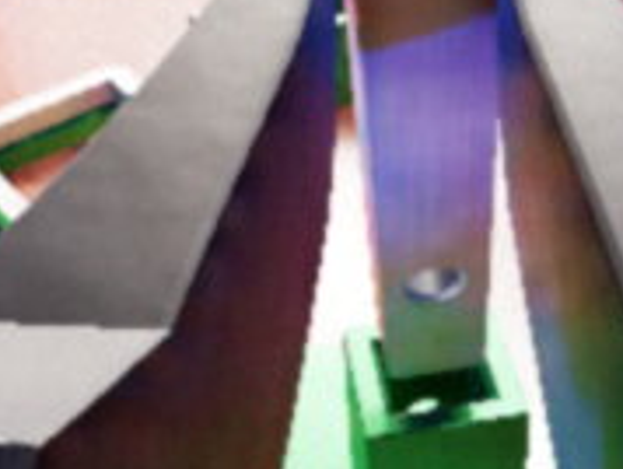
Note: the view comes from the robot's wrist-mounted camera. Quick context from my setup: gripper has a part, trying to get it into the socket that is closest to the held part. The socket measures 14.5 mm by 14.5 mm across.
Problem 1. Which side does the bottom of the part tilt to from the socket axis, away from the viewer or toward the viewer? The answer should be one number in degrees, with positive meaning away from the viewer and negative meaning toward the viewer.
19
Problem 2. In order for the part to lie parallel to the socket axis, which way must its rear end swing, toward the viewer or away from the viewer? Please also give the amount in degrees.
19 deg away
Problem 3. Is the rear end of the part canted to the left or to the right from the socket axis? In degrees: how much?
0 deg
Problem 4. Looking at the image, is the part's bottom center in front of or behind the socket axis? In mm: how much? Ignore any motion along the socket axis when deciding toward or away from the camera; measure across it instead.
0 mm
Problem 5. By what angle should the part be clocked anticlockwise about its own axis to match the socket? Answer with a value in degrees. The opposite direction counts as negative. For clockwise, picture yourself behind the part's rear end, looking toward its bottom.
2
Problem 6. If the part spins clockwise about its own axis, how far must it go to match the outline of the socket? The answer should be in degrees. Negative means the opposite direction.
-2
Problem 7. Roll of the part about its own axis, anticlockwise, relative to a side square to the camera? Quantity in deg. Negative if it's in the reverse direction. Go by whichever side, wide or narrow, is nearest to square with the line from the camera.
8
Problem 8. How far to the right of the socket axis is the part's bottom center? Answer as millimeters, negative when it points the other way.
-1
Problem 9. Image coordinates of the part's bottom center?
(428, 336)
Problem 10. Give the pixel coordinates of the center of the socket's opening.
(433, 368)
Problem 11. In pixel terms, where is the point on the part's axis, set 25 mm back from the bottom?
(426, 247)
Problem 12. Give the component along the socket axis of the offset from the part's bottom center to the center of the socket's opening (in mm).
7
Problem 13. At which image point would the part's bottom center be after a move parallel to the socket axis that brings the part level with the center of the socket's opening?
(428, 369)
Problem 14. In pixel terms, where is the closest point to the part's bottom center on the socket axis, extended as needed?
(432, 335)
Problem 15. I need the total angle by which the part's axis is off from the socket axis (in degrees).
19
